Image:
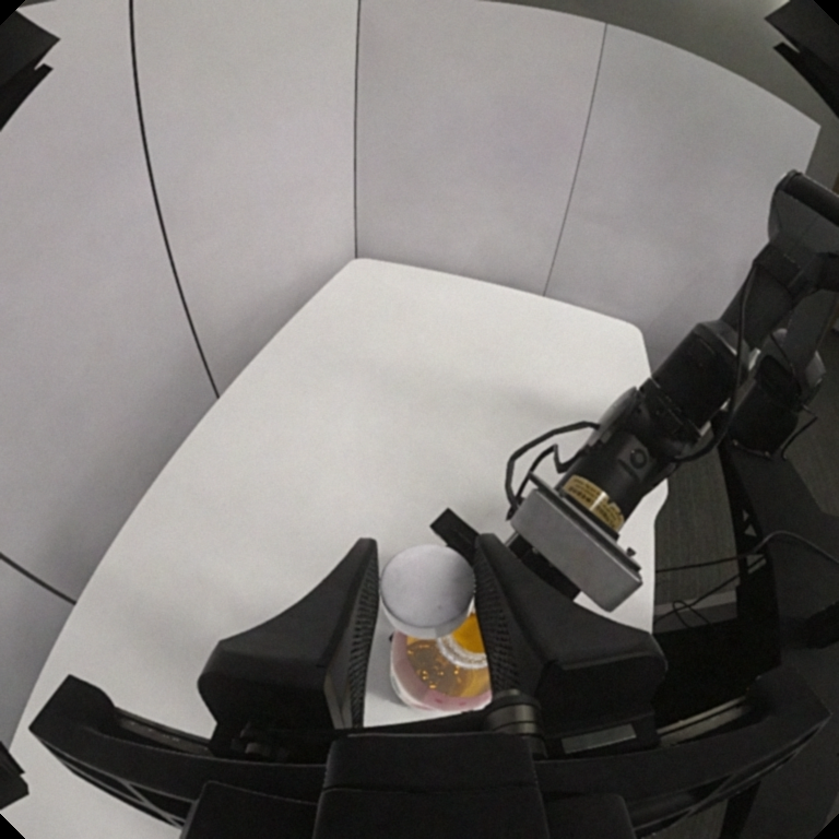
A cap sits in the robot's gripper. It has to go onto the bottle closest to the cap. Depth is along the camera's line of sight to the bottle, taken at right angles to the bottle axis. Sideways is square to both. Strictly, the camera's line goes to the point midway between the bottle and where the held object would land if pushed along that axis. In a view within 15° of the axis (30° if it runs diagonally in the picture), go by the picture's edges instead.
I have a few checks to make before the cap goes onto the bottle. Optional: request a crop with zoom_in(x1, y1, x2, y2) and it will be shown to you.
zoom_in(320, 520, 580, 780)
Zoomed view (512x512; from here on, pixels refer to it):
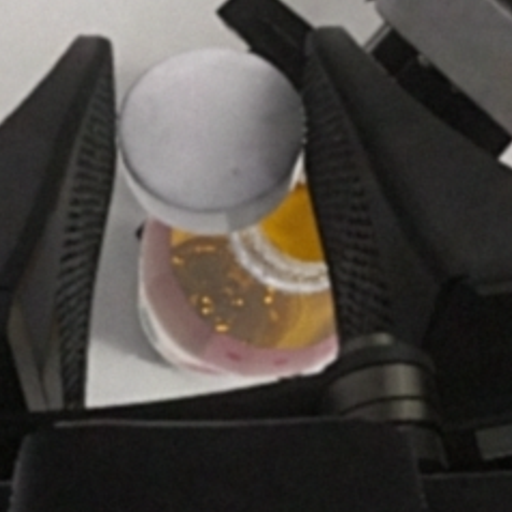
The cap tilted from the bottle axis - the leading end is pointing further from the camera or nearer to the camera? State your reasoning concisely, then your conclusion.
Leading end at x=212, y=153
10 mm back along its center line: x=210, y=129
If it were straight, that would be at x=217, y=137
The difference has a component of 3.5 px further from the camera
At about 5.87 px/mm, that's 3.5 / 5.87 = 0.6 mm
Its rear end leans asin(0.6 / 10) = 3° that way, so its leading end points nearer to the camera
Answer: nearer
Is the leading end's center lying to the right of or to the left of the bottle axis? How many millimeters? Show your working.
Leading end at x=212, y=153, bottle at x=315, y=207
Gap along the axis ≈ 11.4 mm
Pushed straight on, it lands at x=207, y=170
Its miss has a component of 112.3 px to the left
Scale that way ≈ 5.39 px/mm
Offset = 112.3 / 5.39 = 20.8 mm
Answer: left, 20.8 mm
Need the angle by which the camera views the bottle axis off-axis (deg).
17°
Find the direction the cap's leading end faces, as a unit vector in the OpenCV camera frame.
[0.04, 0.76, 0.65]
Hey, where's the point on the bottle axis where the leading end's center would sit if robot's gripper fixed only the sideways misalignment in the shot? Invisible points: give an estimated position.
x=328, y=194
